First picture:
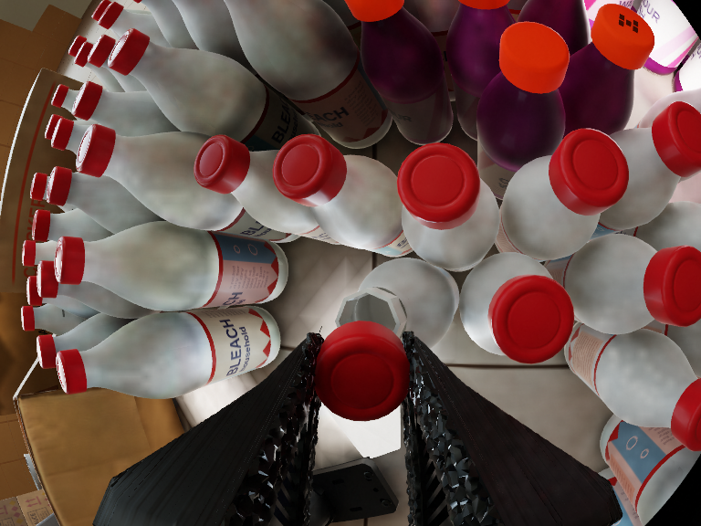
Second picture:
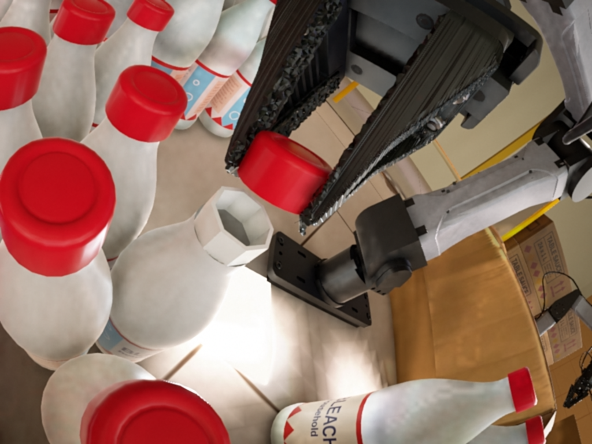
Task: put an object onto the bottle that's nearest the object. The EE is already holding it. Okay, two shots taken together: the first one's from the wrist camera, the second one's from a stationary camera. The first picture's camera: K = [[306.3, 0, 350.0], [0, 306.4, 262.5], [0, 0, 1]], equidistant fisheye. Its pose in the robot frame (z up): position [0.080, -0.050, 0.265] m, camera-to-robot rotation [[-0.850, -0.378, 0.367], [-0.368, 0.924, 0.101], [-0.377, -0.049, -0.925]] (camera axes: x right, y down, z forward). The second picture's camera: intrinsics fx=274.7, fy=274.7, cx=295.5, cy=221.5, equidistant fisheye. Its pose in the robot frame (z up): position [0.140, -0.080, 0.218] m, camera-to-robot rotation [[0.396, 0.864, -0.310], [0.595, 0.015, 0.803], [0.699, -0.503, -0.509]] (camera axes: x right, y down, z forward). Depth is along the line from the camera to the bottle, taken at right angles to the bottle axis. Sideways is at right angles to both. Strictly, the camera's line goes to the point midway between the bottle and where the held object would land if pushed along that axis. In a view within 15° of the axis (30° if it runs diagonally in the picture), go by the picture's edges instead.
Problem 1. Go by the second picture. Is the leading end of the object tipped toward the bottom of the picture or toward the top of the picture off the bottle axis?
down

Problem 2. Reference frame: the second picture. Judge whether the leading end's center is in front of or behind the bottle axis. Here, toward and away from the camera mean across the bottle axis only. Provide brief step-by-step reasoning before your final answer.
The second picture: leading end at [277, 188], bottle at [244, 217]
The first picture: leading end at [362, 363], bottle at [366, 322]
Let g be the gap along the axis, d the offset away from the second picture's camera, and s the offset downward in the second picture
s ≈ -0.1 mm
In the second picture it looks 14.4 mm out along the axis: 0.78 g + 0.62 d = 14.4
In the first picture it looks 12.0 mm across the axis (down is positive): 0.96 d - 0.29 s = 12.0
Solving: g = 8.5 mm, d = 12.5 mm
So: behind

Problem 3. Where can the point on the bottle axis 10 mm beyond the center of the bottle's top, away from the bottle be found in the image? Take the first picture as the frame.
[356, 327]

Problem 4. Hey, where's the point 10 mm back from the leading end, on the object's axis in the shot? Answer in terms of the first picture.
[362, 376]

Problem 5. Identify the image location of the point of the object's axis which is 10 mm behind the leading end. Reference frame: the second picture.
[292, 162]

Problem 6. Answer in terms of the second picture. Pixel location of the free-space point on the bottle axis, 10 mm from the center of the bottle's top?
[265, 199]

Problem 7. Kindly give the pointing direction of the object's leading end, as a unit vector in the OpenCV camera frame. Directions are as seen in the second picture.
[-0.50, 0.78, 0.39]

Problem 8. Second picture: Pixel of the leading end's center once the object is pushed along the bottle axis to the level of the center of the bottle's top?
[261, 202]

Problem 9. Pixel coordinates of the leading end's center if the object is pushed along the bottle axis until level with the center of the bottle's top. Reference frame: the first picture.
[370, 357]

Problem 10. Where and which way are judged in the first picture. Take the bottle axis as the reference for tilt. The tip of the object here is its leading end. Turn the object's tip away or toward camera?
toward

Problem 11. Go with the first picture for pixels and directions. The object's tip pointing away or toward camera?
away
